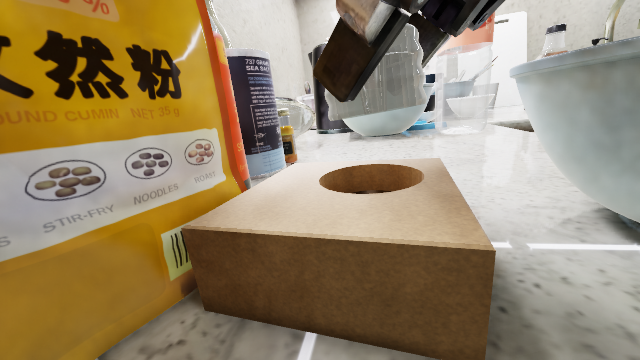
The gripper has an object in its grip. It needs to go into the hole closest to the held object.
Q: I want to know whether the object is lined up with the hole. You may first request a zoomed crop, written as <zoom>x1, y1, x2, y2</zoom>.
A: <zoom>230, 60, 460, 290</zoom>
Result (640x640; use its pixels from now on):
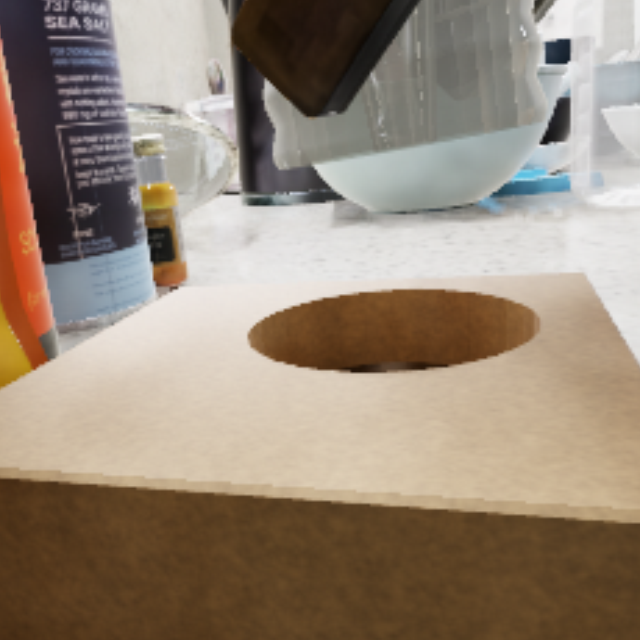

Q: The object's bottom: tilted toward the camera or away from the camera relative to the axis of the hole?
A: Toward

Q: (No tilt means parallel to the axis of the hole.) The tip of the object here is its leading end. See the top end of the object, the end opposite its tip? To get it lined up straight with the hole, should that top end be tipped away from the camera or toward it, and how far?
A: Toward the camera, 2 degrees.

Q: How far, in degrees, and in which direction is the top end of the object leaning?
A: 5° to the left

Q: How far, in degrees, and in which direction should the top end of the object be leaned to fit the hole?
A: 5° to the right

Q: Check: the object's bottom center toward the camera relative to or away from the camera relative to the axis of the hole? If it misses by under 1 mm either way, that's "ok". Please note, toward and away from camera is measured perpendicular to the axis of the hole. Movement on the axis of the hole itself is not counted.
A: Away

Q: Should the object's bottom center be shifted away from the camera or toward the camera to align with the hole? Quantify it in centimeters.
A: Toward, 1.6 cm

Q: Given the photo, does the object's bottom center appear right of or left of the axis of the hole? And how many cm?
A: Right, 0.4 cm

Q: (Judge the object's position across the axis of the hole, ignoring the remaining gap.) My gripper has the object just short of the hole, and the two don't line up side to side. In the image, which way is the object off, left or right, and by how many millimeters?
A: Right, 4 mm
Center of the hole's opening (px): (388, 322)
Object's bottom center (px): (405, 147)

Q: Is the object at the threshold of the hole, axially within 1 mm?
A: No
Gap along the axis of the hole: 2.9 cm
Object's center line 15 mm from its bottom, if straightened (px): (401, 62)
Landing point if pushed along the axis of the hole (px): (411, 299)
